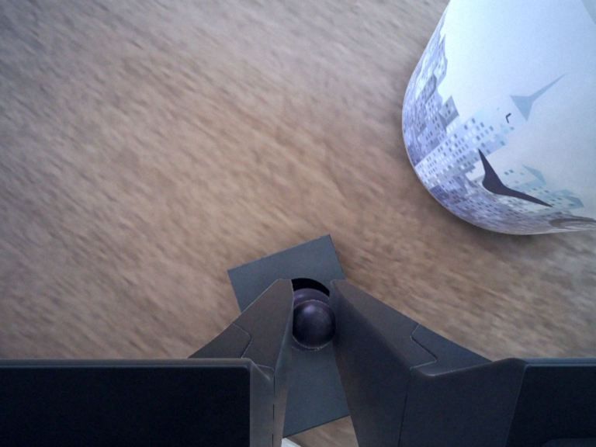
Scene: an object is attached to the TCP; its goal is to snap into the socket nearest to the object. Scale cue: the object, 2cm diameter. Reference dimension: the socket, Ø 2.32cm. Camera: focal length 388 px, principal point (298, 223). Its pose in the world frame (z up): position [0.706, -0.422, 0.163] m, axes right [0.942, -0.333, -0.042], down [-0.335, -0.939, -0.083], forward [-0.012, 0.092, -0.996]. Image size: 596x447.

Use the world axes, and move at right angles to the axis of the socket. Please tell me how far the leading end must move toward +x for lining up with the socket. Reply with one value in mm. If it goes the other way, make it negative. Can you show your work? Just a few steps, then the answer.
Move to the right ≈ -1.7 mm, along [0.94, -0.33, 0.00]
Move toward the bottom of the picture ≈ -1.8 mm, along [-0.33, -0.94, 0.00]
x: -1.7 × 0.94 + -1.8 × -0.33 = -1.0 mm
Answer: -1.0
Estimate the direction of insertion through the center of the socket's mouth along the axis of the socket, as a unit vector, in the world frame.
[0.00, 0.00, -1.00]
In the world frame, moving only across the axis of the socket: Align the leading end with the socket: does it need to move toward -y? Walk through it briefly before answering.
Move to the right ≈ -1.7 mm, along [0.94, -0.33, 0.00]
Move toward the bottom of the picture ≈ -1.8 mm, along [-0.33, -0.94, 0.00]
y: -1.7 × -0.33 + -1.8 × -0.94 = 2.3 mm
Answer: No
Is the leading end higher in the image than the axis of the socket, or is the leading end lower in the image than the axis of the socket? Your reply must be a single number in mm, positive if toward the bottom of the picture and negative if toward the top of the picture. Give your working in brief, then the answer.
Leading end at (307, 319), socket at (302, 313)
Gap along the axis ≈ 1.3 mm
Pushed straight in, it lands at (307, 318)
Its miss has a component of 5.5 px toward the bottom of the picture
Scale that way ≈ 3.09 px/mm
Offset = 5.5 / 3.09 = 1.8 mm
Answer: 1.8
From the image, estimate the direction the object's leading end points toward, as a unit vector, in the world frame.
[-0.11, -0.08, -0.99]
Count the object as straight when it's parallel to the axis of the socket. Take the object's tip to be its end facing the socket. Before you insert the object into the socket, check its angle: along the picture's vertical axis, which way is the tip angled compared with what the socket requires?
Down
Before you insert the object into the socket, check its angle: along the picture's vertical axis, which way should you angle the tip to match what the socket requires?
Up
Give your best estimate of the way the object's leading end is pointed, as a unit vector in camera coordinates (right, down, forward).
[-0.03, 0.20, 0.98]
